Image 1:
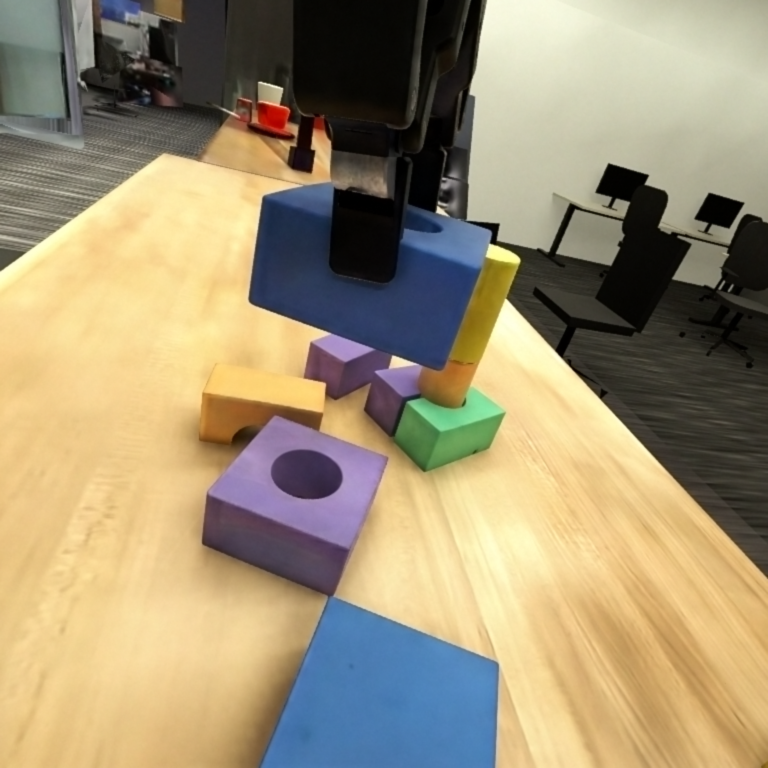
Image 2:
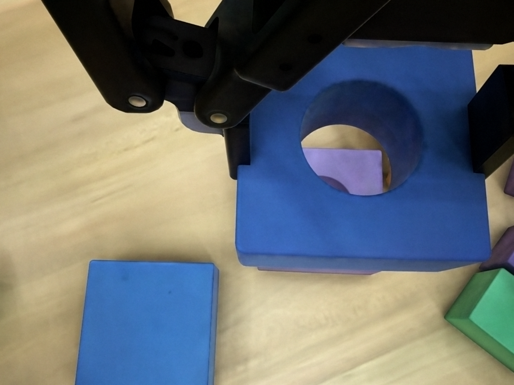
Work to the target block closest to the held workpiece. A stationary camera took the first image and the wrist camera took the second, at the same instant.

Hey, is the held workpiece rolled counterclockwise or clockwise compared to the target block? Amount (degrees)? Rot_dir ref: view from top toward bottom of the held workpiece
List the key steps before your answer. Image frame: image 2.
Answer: Across its bottom, its midline runs from (241, 168) to (438, 174)
Matched to the target block, that would run from (241, 168) to (438, 174)
So it's rolled about 0°
So: 0°
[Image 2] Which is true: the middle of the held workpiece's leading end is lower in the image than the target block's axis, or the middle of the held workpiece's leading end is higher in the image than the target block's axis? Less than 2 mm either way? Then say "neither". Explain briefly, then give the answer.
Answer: Bottom at (339, 171), target block at (321, 205)
Gap along the axis ≈ 104.7 mm
Pushed straight on, it lands at (311, 224)
Its miss has a component of 18.4 px down in the image
Scale that way ≈ 1.62 px/mm
Offset = 18.4 / 1.62 = 11.4 mm
So: lower
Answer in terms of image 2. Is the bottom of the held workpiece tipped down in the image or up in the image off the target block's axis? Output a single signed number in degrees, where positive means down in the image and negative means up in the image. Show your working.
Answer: Bottom at (339, 171)
30 mm back along its center line: (355, 144)
If it were straight, that would be at (354, 143)
The difference has a component of 0.5 px down in the image
At about 2.88 px/mm, that's 0.5 / 2.88 = 0.2 mm
Its top leans asin(0.2 / 30) = 0° that way
So: 0
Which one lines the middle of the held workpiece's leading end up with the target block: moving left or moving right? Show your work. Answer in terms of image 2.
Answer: Bottom at (339, 171), target block at (321, 205)
Gap along the axis ≈ 104.7 mm
Pushed straight on, it lands at (311, 224)
Its miss has a component of 10.7 px left
Scale that way ≈ 1.66 px/mm
Offset = 10.7 / 1.66 = 6.4 mm
So: right
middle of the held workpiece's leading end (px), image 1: (369, 305)
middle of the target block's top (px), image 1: (307, 472)
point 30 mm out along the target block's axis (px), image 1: (317, 428)
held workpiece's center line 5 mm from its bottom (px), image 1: (372, 294)
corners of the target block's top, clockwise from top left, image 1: (274, 413), (390, 455), (351, 550), (204, 492)
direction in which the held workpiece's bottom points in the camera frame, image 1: [-0.25, 0.83, 0.49]
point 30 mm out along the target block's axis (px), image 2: (328, 193)
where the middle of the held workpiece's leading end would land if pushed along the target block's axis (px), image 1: (323, 486)
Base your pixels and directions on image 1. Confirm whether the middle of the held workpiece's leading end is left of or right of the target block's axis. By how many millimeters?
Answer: right, 10.0 mm
